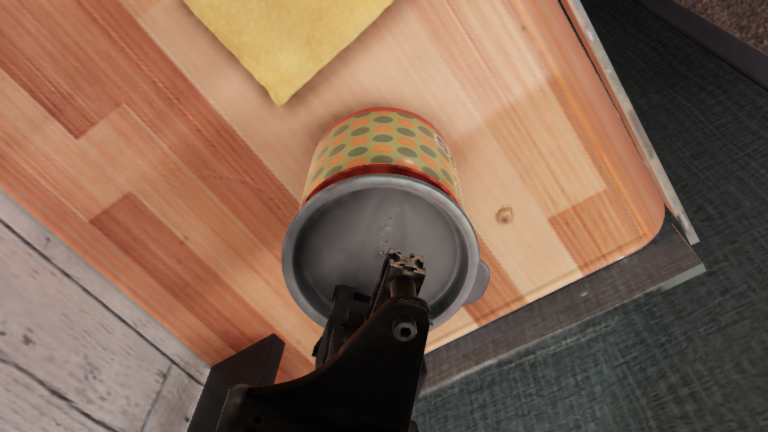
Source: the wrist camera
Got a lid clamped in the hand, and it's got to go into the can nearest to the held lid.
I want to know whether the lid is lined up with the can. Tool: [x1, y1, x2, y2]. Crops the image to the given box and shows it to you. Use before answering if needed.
[240, 60, 550, 370]
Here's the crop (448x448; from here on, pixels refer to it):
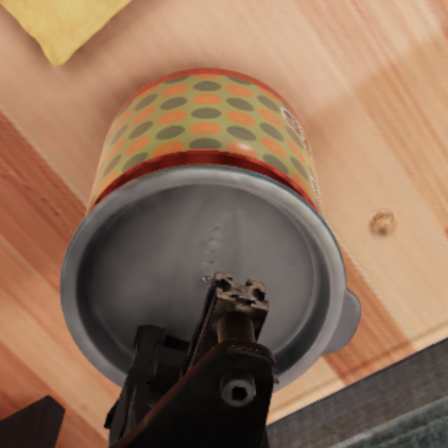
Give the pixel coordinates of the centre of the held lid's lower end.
(203, 282)
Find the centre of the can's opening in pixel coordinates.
(204, 262)
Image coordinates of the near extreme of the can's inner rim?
(207, 152)
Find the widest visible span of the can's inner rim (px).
243 px
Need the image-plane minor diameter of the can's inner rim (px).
200 px
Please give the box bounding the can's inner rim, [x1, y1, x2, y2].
[83, 154, 326, 355]
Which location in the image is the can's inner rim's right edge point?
(326, 266)
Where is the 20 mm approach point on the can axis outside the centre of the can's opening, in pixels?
(202, 310)
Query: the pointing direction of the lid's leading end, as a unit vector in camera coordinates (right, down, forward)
[-0.01, -0.47, 0.88]
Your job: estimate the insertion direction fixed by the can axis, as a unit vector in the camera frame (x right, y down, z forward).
[0.01, -0.52, 0.85]
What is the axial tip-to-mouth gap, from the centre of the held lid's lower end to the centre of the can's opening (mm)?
12.8 mm
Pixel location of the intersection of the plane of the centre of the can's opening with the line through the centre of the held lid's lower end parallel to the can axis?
(204, 253)
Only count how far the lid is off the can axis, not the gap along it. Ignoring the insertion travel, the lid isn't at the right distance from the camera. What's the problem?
It's too close to the camera.
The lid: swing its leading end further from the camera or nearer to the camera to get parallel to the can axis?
nearer
